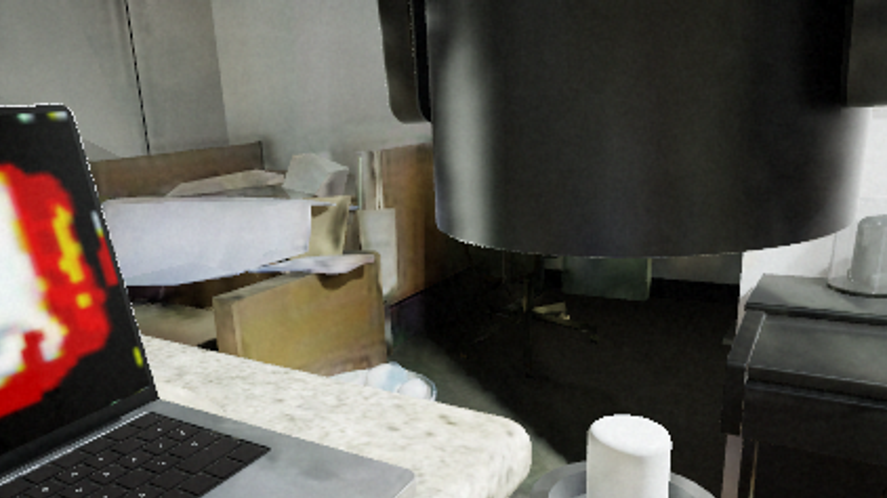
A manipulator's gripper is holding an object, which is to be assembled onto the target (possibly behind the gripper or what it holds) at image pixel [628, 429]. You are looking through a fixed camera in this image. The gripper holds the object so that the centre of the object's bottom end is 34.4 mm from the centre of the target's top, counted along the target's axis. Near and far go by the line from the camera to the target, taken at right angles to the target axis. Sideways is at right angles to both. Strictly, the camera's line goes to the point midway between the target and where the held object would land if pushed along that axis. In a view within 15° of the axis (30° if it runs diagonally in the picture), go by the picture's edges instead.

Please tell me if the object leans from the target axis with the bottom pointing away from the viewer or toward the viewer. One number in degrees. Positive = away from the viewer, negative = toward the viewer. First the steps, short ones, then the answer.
If it were straight, the object would be seen about 80° from end-on
It's seen about 79° from end-on
Its upper end leans 80 - 79 = 1° toward the viewer, so its bottom points away from the viewer
So: 1
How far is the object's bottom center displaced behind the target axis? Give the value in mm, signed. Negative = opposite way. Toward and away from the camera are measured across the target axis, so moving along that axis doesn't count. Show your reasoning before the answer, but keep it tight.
Bottom at (624, 212), target at (628, 429)
Gap along the axis ≈ 34.4 mm
Pushed straight on, it lands at (616, 438)
Its miss has a component of 10.1 px toward the viewer
Scale that way ≈ 3.01 px/mm
Offset = 10.1 / 3.01 = 3.4 mm
So: -3.4
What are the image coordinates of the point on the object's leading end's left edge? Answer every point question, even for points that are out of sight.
(442, 216)
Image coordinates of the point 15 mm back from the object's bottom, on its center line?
(627, 98)
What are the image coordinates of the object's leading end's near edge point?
(620, 260)
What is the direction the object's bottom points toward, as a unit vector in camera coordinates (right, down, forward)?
[0.09, 0.95, 0.30]
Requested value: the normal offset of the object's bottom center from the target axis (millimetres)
3.8
